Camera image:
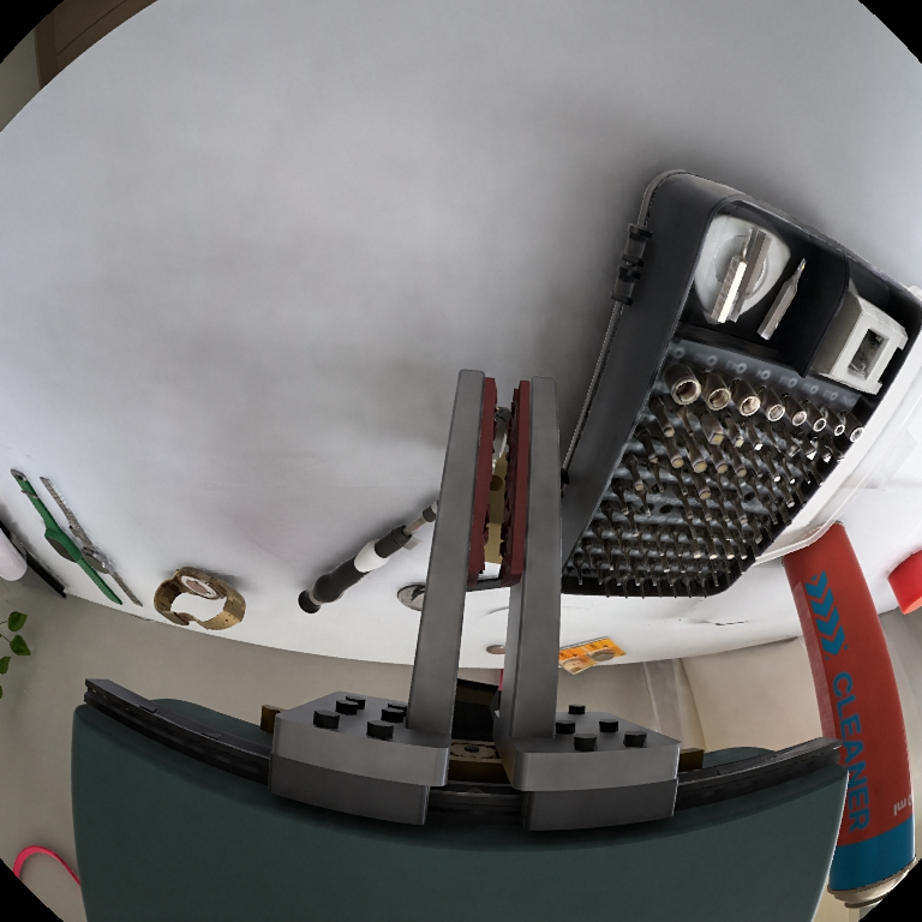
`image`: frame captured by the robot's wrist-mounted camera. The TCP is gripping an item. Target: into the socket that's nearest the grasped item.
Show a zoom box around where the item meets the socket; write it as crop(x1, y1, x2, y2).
crop(430, 380, 560, 510)
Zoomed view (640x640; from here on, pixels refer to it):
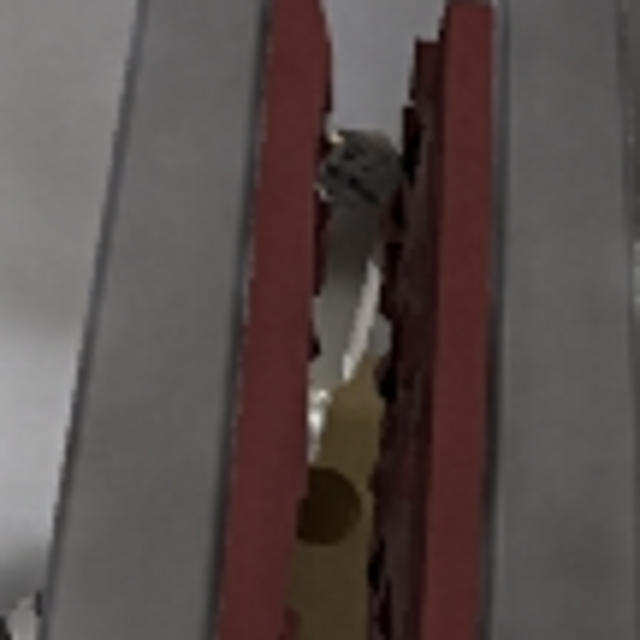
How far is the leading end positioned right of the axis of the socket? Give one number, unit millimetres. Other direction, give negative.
-2.4
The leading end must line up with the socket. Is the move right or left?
Right
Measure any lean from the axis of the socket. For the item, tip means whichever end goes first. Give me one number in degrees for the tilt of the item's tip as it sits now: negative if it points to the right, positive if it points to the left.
-3.1°
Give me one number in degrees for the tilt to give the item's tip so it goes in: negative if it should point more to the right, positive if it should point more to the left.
+3.1°
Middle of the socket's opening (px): (318, 505)
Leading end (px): (299, 438)
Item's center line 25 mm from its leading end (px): (357, 174)
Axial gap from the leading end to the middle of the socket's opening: 7.6 mm
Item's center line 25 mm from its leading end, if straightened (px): (388, 177)
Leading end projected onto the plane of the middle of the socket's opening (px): (278, 499)
